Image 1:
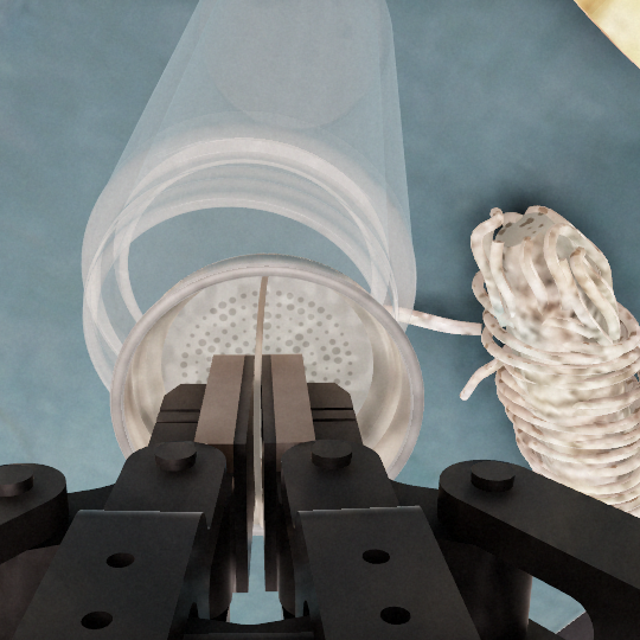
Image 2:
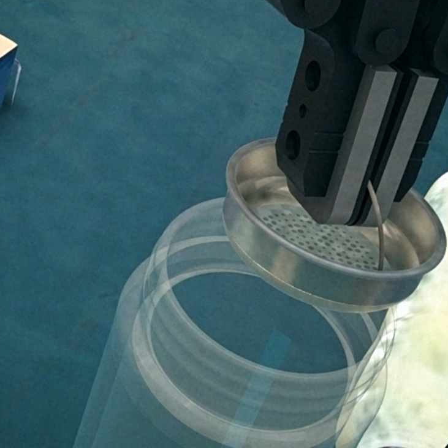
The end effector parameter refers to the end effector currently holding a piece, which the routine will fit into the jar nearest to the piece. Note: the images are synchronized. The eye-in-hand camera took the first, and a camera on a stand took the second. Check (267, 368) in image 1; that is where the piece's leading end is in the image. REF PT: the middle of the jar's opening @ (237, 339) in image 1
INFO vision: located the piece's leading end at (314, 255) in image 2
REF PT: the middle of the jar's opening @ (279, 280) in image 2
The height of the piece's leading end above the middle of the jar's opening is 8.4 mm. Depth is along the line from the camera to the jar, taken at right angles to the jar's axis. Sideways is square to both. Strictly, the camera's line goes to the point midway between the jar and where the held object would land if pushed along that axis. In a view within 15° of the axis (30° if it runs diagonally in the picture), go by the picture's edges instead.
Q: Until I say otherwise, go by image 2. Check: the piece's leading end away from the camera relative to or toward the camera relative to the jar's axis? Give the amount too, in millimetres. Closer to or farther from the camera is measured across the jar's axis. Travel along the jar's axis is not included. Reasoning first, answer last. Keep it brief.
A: Image 2: leading end at (314, 255), jar at (279, 280)
Image 1: leading end at (267, 368), jar at (237, 339)
Let g be the gap along the axis, d the offset away from image 2's camera, and s the offset to the right in image 2
s ≈ 5.1 mm
In image 2 it looks 8.5 mm out along the axis: 0.74 g + 0.67 d - 0.01 s = 8.5
In image 1 it looks 4.0 mm out along the axis: 0.56 g - 0.74 d + 0.38 s = 4.0
Solving: g = 8.4 mm, d = 3.5 mm
So: away, 3.5 mm
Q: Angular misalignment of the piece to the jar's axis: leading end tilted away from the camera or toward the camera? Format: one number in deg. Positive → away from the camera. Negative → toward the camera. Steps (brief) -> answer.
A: If it were straight, the piece would be seen about 50° from end-on
It's seen about 58° from end-on
Its tail end leans 58 - 50 = 8° away from the camera, so its leading end points toward the camera
So: -8
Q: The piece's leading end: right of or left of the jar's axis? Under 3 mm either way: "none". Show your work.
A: Leading end at (314, 255), jar at (279, 280)
Gap along the axis ≈ 8.4 mm
Pushed straight in, it lands at (303, 280)
Its miss has a component of 22.1 px right
Scale that way ≈ 4.35 px/mm
Offset = 22.1 / 4.35 = 5.1 mm
So: right
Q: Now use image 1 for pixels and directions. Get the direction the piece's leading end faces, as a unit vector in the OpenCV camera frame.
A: [-0.03, -0.47, 0.88]
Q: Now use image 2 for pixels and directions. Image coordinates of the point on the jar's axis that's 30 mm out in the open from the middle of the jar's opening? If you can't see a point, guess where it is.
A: (320, 184)
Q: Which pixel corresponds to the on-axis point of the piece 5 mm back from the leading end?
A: (322, 237)
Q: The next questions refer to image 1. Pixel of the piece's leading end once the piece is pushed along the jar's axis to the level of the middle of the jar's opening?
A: (271, 342)
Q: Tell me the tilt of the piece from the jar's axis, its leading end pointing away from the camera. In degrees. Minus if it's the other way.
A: 8
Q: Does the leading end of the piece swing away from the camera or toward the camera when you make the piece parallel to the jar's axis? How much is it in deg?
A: toward, 8 degrees
